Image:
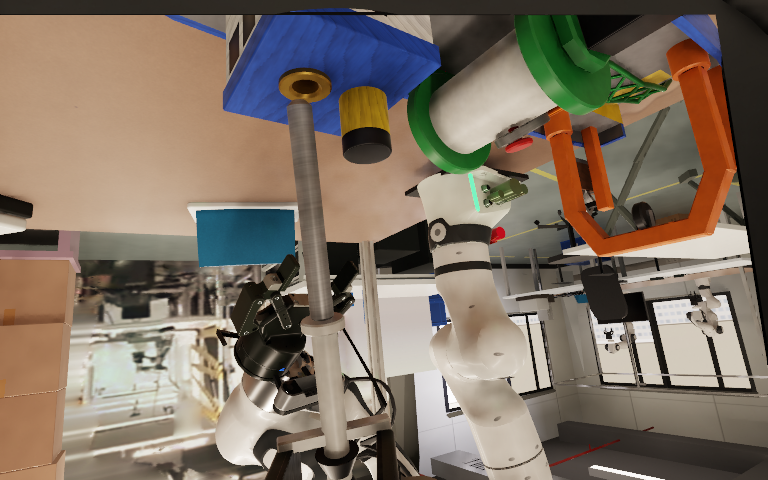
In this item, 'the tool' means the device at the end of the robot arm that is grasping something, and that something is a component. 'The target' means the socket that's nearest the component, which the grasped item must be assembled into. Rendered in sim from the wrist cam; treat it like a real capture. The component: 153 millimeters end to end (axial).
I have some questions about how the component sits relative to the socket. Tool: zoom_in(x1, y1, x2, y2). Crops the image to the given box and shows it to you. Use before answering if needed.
zoom_in(240, 70, 360, 190)
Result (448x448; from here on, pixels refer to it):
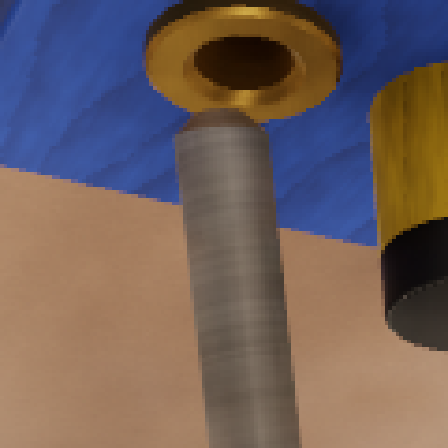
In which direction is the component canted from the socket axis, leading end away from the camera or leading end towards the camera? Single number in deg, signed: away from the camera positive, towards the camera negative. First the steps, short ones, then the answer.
If it were straight, the component would be seen about 58° from end-on
It's seen about 78° from end-on
Its back end leans 78 - 58 = 20° away from the camera, so its leading end points towards the camera
Answer: -20
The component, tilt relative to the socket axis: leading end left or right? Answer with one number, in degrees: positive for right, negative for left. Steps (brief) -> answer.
Leading end at (218, 114)
20 mm back along its center line: (244, 350)
If it were straight, that would be at (230, 331)
The difference has a component of 13.0 px right
At about 11.98 px/mm, that's 13.0 / 11.98 = 1.1 mm
Its back end leans asin(1.1 / 20) = 3° that way, so its leading end points left
Answer: -3
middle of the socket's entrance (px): (244, 72)
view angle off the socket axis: 57°
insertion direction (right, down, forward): [-0.09, -0.97, 0.22]
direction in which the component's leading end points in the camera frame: [-0.09, -0.99, -0.13]
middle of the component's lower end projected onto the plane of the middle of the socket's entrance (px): (216, 67)
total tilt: 20°
